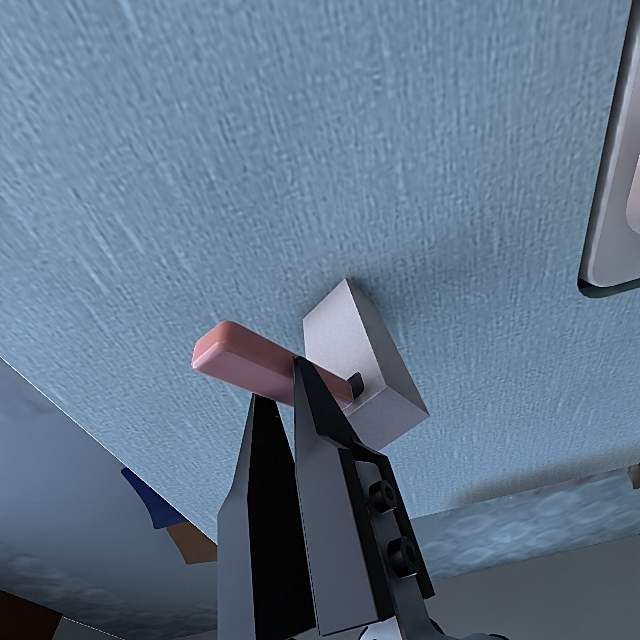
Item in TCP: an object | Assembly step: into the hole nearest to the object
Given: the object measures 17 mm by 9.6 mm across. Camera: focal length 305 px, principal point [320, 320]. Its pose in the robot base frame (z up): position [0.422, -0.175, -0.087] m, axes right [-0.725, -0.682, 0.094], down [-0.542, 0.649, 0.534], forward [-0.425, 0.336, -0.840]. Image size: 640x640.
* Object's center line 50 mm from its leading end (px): [229, 352]

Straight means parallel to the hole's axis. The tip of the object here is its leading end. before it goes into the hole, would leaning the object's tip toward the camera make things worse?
no
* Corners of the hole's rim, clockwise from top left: [326, 396], [359, 369], [365, 390], [330, 418]

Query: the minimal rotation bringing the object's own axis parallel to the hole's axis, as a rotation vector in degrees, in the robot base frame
[0, 13, 3]

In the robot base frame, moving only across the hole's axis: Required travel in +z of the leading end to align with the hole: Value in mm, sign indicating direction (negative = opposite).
-3

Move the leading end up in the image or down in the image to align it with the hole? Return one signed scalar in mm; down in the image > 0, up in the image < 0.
-4

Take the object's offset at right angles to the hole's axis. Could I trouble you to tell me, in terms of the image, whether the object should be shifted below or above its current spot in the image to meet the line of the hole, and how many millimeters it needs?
Above, 4 mm
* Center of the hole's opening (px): [344, 393]

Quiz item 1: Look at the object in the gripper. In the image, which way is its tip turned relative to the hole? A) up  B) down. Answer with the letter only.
A

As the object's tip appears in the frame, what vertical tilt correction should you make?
Tip tilted down

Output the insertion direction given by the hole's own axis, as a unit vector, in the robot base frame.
[-1.00, 0.00, 0.00]
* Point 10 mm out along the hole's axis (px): [326, 382]
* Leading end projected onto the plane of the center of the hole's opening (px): [340, 403]
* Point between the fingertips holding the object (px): [277, 370]

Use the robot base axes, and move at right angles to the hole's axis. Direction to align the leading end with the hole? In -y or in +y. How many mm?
-y, 3 mm

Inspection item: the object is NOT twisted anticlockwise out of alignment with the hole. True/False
True

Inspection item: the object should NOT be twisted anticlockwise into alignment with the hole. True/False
False
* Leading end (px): [338, 401]
